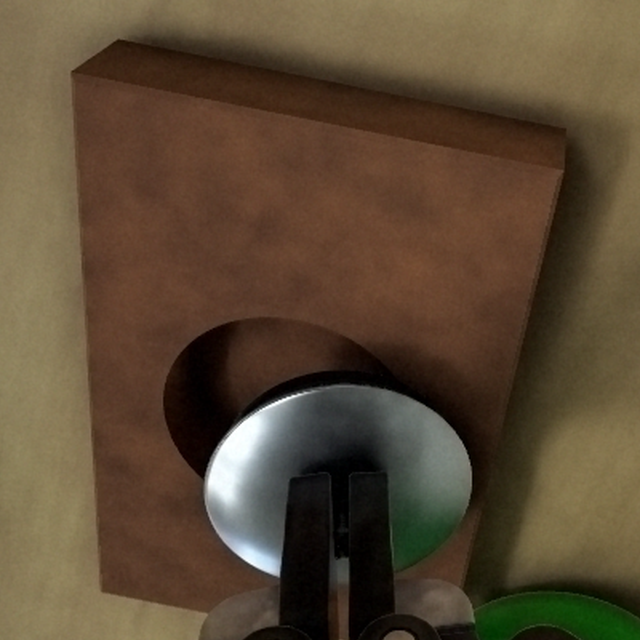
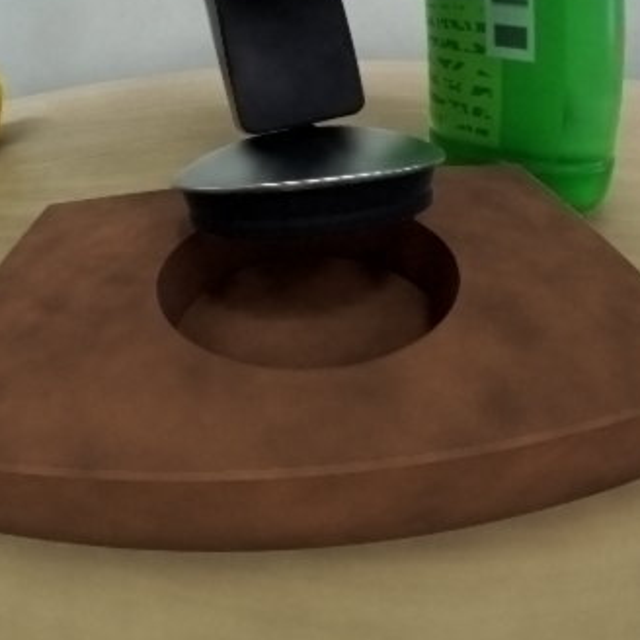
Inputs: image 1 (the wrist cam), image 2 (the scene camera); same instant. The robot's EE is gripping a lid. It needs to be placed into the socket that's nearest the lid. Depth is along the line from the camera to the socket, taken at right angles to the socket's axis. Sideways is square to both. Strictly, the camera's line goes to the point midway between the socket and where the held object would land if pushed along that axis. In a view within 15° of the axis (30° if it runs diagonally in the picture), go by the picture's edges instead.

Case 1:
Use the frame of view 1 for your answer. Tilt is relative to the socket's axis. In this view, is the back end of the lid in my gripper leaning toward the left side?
No
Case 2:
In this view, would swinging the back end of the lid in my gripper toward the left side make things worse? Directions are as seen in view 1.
No
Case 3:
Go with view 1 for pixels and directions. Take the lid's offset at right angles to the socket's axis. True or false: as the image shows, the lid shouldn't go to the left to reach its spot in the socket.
False
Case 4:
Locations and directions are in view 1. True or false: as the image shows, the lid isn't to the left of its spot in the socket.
True
